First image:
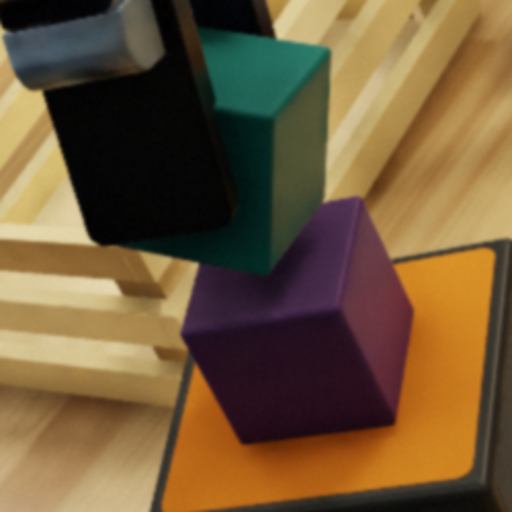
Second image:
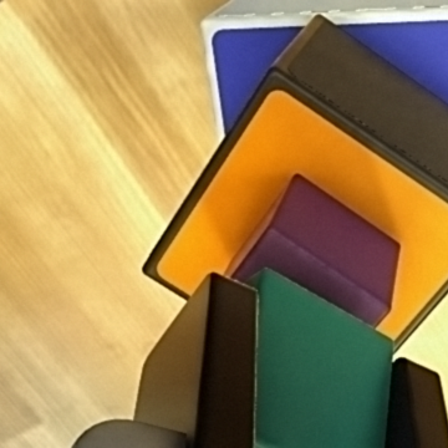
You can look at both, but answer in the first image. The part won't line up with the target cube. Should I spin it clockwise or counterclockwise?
Spin it 8.4° counterclockwise.

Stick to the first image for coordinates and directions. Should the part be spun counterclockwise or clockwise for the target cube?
Counterclockwise

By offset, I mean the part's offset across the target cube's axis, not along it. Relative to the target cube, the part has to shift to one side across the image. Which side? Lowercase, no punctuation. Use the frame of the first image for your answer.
right

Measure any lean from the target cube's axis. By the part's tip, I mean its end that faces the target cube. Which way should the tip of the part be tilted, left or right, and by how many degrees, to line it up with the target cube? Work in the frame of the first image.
Right, 24.5 degrees

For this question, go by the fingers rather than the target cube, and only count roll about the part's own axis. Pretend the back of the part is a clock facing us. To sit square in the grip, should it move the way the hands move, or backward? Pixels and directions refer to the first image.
It should move backward, 6.5°.

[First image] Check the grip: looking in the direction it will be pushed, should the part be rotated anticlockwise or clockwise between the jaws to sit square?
It should be rotated anticlockwise between the jaws.

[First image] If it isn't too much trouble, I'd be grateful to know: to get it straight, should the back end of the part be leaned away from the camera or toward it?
Toward

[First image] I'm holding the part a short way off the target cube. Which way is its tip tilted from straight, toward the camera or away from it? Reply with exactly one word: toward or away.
toward

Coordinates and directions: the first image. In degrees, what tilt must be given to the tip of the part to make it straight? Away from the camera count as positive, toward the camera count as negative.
+3.6°
